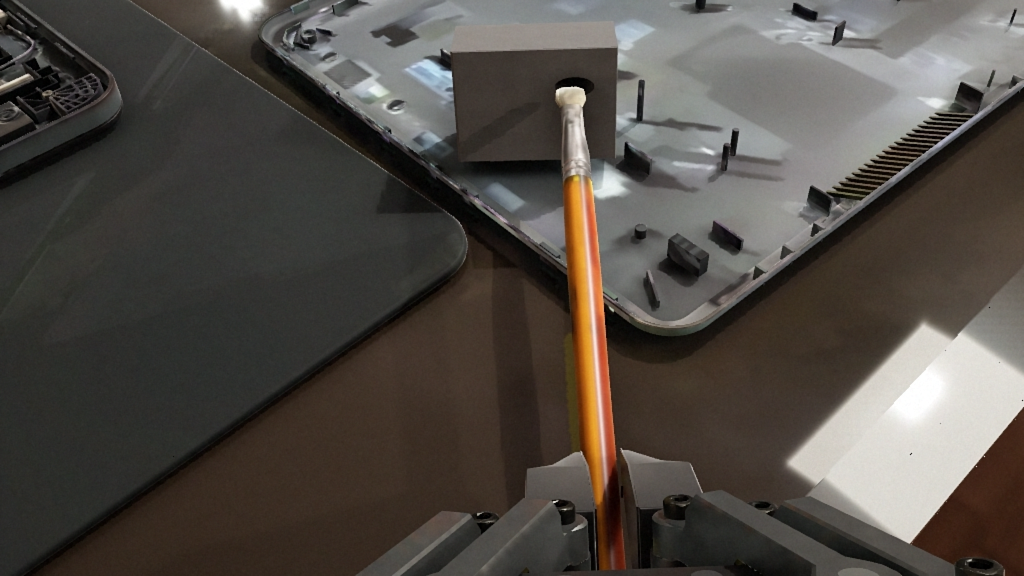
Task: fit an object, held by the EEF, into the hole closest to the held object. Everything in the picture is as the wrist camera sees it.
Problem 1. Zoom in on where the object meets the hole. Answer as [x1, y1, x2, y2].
[480, 40, 610, 170]
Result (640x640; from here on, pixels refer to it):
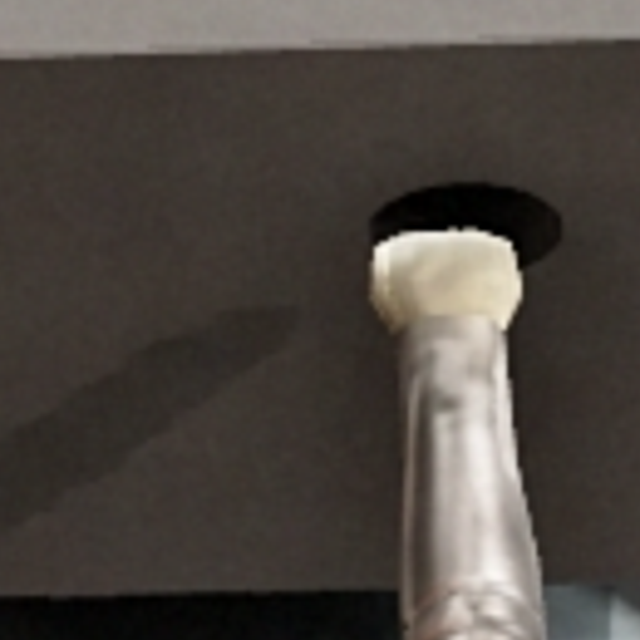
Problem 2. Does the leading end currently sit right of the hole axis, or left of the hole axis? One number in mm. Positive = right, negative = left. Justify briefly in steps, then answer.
Leading end at (441, 234), hole at (464, 231)
Gap along the axis ≈ 4.5 mm
Pushed straight in, it lands at (440, 208)
Its miss has a component of 22.8 px left
Scale that way ≈ 15.07 px/mm
Offset = 22.8 / 15.07 = 1.5 mm
Final answer: -1.5
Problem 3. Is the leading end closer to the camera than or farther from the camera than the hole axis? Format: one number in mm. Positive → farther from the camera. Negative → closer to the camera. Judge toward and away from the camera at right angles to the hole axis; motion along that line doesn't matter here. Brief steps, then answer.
Leading end at (441, 234), hole at (464, 231)
Gap along the axis ≈ 4.5 mm
Pushed straight in, it lands at (440, 208)
Its miss has a component of 25.2 px closer to the camera
Scale that way ≈ 14.23 px/mm
Offset = 25.2 / 14.23 = 1.8 mm
Final answer: -1.8
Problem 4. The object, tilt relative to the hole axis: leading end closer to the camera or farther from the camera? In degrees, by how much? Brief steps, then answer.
If it were straight, the object would be seen about 22° from end-on
It's seen about 40° from end-on
Its rear end leans 40 - 22 = 18° farther from the camera, so its leading end points closer to the camera
Final answer: Closer, 18°
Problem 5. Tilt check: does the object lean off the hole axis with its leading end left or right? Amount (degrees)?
0°
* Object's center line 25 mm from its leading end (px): (461, 494)
